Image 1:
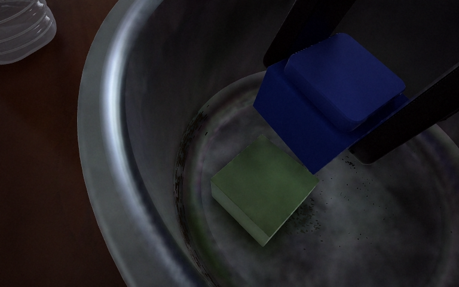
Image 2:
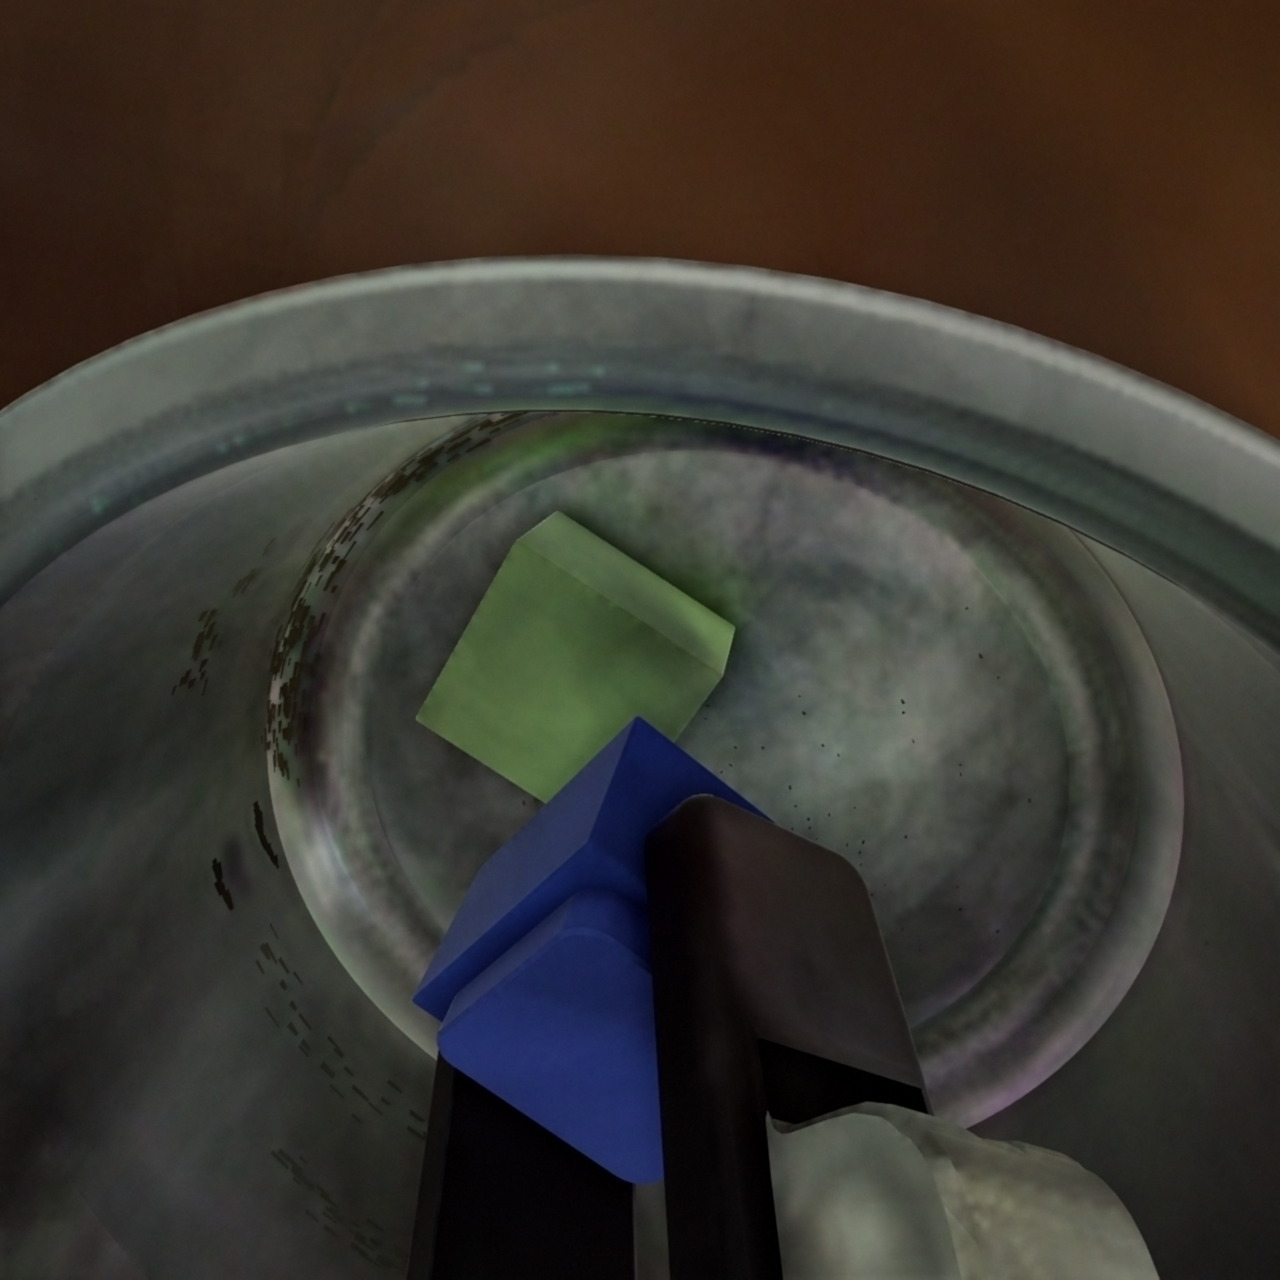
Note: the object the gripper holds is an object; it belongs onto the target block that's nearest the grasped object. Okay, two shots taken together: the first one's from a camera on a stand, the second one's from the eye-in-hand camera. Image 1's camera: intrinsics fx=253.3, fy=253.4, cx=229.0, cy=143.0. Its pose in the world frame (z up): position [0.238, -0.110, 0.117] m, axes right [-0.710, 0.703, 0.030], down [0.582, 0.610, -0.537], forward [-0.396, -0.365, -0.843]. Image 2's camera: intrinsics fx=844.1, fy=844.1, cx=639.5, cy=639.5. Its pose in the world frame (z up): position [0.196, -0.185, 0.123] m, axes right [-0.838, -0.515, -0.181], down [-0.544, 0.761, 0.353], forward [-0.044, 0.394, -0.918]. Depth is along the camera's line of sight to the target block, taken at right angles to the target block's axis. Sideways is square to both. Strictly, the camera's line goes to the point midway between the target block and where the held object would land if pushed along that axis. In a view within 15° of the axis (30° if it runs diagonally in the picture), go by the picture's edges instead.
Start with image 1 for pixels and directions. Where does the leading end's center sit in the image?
(311, 118)
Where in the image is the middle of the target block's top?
(265, 179)
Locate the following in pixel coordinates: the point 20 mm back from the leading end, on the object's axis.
(341, 81)
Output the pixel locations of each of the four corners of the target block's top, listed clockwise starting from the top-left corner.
(209, 178), (262, 133), (321, 180), (269, 238)
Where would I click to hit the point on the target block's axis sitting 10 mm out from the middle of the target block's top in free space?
(269, 168)
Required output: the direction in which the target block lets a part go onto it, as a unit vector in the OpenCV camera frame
[-0.03, 0.54, 0.84]
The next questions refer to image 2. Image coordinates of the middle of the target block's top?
(560, 699)
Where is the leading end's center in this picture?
(662, 879)
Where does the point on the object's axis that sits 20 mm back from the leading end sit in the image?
(621, 1035)
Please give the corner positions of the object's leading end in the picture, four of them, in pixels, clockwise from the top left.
(479, 867), (638, 712), (868, 893), (682, 1013)
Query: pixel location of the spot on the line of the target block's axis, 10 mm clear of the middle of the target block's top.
(539, 733)
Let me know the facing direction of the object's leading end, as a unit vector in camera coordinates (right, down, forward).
[0.22, -0.48, 0.85]
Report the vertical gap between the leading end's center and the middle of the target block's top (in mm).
21.4 mm
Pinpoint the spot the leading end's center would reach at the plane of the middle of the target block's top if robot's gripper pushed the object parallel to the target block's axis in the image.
(687, 782)
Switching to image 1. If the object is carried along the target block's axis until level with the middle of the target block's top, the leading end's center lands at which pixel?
(296, 149)
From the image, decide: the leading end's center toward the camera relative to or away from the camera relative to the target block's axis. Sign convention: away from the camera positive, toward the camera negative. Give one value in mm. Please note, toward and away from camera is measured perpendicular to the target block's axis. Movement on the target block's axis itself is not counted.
+19.4
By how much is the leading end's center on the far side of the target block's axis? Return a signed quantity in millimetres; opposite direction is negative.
+19.4
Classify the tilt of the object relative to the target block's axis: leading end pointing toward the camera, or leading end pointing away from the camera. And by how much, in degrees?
away, 0.4 deg
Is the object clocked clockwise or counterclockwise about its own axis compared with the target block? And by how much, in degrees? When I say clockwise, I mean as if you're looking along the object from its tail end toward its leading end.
clockwise, 7.8 deg
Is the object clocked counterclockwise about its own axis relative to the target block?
no
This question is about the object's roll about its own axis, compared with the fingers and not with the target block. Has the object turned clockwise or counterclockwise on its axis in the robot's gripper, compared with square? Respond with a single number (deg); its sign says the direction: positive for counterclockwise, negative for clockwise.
-0.7
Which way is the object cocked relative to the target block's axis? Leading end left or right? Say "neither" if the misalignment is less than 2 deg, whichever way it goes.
left
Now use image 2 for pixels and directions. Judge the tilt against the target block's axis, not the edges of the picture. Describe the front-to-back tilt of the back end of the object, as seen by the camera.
Leaning away from the camera
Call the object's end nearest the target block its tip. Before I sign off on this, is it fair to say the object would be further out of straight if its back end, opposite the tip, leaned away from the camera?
Yes
